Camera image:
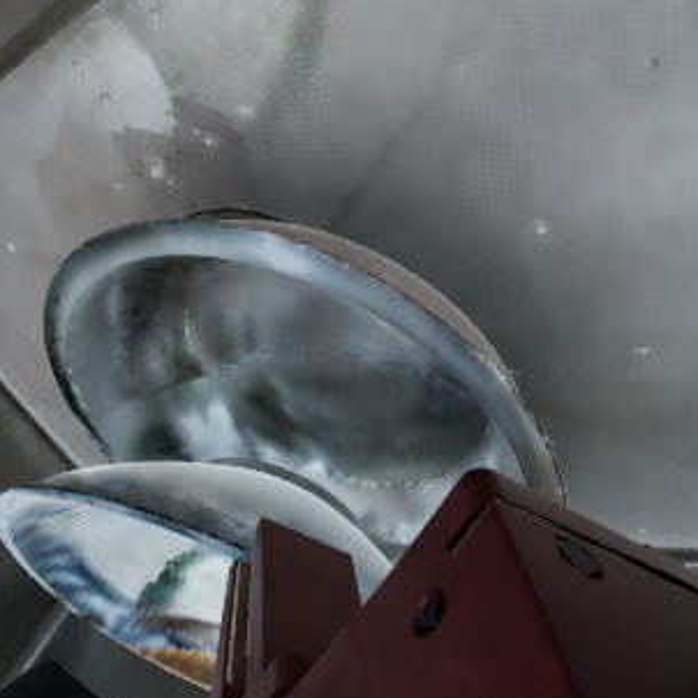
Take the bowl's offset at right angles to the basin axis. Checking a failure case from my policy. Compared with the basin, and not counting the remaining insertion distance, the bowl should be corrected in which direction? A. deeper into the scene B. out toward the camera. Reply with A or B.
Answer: A
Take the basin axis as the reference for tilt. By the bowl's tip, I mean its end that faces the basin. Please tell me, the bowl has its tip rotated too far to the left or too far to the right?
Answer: Too far to the left.
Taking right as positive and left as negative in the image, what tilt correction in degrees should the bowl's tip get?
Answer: 4.6°
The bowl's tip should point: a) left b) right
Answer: b
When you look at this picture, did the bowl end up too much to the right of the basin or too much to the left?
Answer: right
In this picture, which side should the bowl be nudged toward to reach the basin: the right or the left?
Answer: It should be nudged toward the left.
